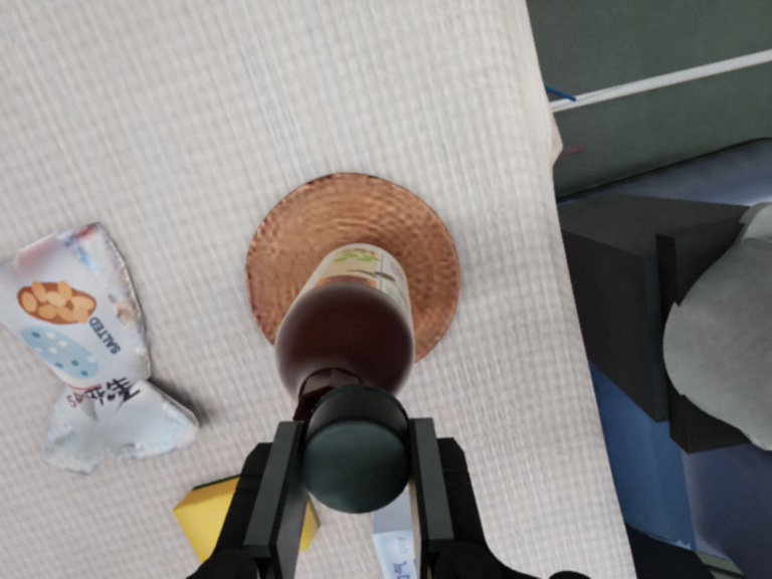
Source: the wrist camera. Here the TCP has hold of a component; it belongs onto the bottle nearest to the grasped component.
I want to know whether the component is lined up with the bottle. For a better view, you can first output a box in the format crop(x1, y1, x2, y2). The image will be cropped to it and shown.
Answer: crop(250, 290, 510, 550)
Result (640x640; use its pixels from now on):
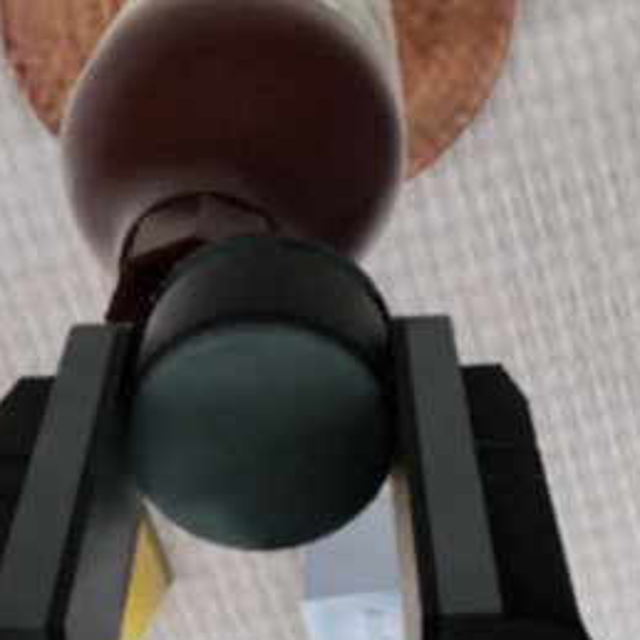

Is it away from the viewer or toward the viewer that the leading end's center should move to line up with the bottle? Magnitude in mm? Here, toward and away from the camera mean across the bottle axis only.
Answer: away, 6.7 mm

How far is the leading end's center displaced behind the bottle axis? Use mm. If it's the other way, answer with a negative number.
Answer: -6.7
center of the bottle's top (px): (194, 317)
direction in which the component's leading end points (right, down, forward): [-0.01, -0.27, 0.96]
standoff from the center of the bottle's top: 14.3 mm
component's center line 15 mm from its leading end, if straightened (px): (259, 424)
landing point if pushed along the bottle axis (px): (275, 284)
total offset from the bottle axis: 11.7 mm
